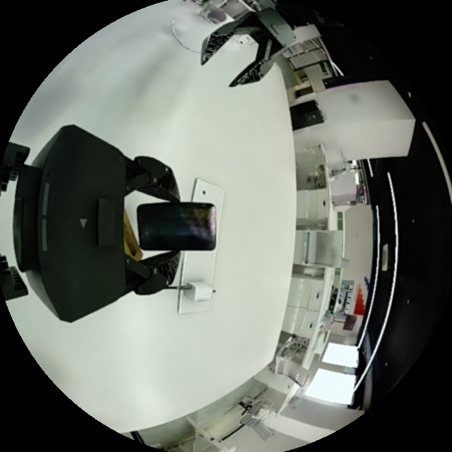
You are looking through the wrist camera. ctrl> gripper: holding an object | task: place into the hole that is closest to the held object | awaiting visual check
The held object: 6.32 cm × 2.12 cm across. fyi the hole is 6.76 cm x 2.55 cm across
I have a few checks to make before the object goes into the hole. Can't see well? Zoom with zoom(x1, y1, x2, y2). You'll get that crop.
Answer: zoom(80, 140, 230, 290)
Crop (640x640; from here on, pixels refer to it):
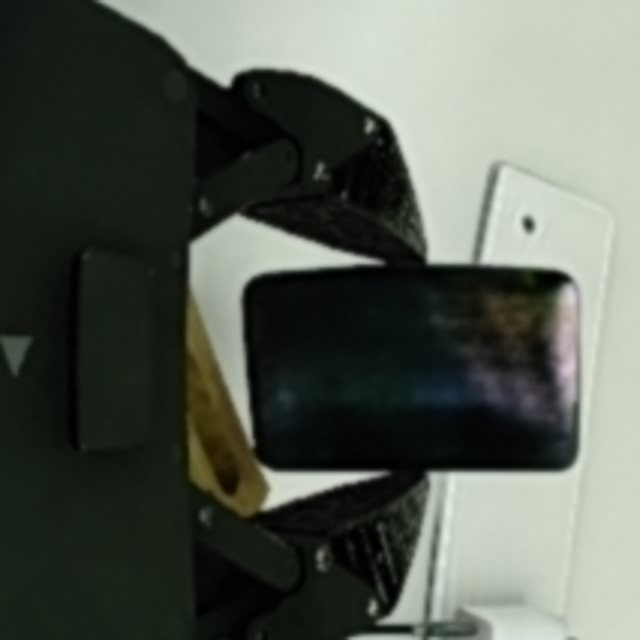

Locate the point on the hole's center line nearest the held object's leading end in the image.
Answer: (237, 370)

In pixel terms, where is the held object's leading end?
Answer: (249, 369)

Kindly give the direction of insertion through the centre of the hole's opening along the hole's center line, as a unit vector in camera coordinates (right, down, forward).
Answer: [-0.90, 0.34, -0.27]

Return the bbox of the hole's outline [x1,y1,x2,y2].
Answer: [147, 279, 238, 496]

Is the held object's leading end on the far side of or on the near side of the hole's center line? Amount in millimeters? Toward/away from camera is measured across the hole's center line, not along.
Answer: Unclear from this view: somewhere between 10.0 mm to the far side and 22.0 mm to the far side. A closer look or another angle would help.

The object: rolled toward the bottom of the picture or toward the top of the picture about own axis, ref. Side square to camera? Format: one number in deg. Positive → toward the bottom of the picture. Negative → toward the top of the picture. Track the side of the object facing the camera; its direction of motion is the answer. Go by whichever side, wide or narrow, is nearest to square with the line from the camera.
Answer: 10

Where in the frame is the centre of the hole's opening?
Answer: (192, 388)

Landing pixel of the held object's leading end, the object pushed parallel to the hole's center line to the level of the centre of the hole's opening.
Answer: (207, 386)

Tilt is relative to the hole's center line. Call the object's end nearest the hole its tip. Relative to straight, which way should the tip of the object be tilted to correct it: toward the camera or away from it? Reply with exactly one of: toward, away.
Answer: toward

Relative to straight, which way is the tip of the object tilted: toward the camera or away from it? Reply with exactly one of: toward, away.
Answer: away

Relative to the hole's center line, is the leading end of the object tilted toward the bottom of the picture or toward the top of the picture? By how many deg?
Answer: Up, 19°

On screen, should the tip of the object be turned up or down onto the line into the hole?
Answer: down

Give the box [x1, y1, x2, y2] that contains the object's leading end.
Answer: [237, 283, 263, 453]

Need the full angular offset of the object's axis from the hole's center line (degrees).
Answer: 22°
